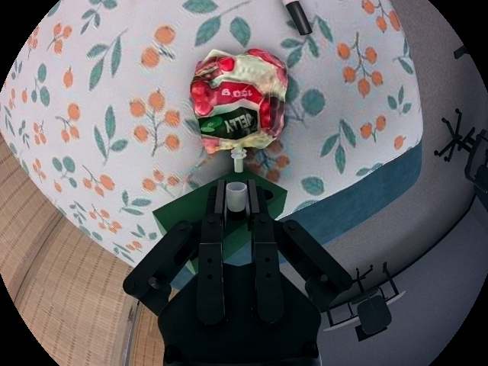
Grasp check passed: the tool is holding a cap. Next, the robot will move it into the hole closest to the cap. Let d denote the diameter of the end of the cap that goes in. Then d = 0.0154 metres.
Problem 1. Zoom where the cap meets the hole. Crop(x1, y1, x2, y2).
crop(180, 150, 280, 250)
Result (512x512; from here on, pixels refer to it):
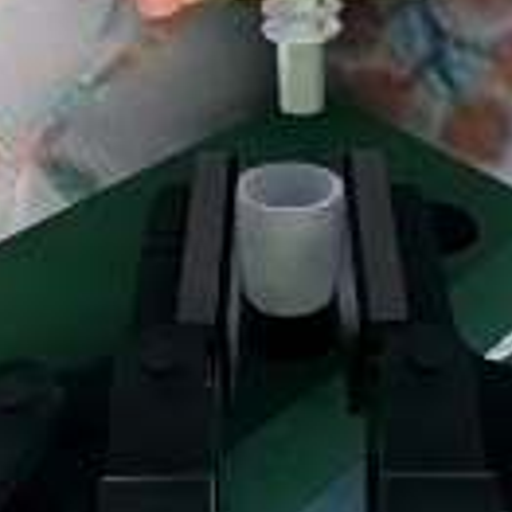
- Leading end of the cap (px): (289, 294)
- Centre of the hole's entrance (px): (290, 327)
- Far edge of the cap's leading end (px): (289, 270)
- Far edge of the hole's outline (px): (290, 295)
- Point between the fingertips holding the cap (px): (289, 222)
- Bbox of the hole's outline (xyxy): [242, 295, 336, 361]
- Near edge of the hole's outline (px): (289, 361)
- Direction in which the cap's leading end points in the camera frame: [-0.02, 0.89, 0.45]
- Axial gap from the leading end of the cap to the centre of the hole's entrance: 9.5 mm
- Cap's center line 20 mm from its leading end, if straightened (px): (289, 195)
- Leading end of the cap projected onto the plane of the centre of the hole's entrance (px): (288, 335)
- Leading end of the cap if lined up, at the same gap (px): (290, 286)

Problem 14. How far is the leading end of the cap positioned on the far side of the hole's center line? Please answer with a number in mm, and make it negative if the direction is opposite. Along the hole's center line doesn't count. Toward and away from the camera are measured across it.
-2.0

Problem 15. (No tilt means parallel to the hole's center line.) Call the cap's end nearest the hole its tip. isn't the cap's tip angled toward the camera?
yes

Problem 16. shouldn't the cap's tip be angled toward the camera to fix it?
no
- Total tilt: 8°
